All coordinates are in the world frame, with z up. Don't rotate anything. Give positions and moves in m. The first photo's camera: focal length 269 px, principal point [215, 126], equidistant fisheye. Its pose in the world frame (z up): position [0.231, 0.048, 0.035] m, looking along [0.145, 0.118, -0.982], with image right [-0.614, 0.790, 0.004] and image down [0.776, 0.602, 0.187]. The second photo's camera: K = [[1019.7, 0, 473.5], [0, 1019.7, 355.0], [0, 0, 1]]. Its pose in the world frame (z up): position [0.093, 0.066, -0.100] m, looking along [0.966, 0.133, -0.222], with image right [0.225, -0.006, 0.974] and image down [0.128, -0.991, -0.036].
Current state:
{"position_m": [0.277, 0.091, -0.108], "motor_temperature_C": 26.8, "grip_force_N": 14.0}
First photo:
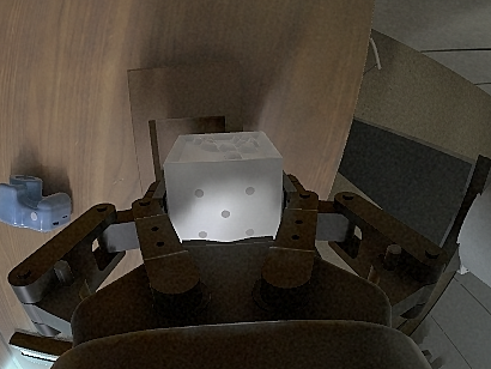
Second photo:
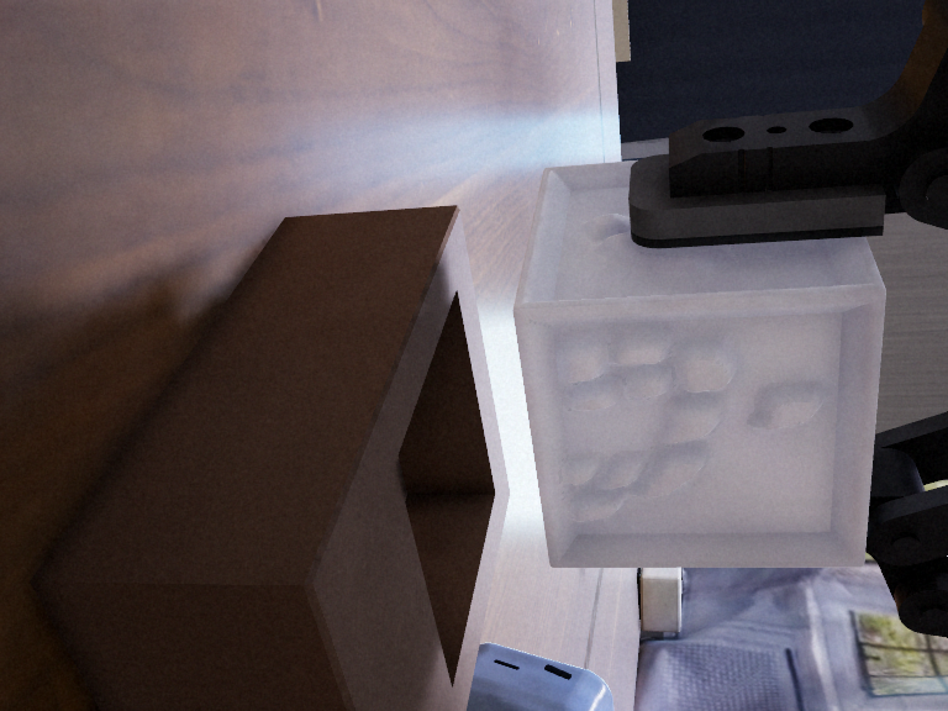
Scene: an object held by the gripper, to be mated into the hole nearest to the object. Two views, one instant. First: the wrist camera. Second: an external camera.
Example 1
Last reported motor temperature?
26.8 C
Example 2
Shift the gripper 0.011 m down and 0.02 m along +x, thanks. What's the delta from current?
[0.020, 0.000, -0.011]
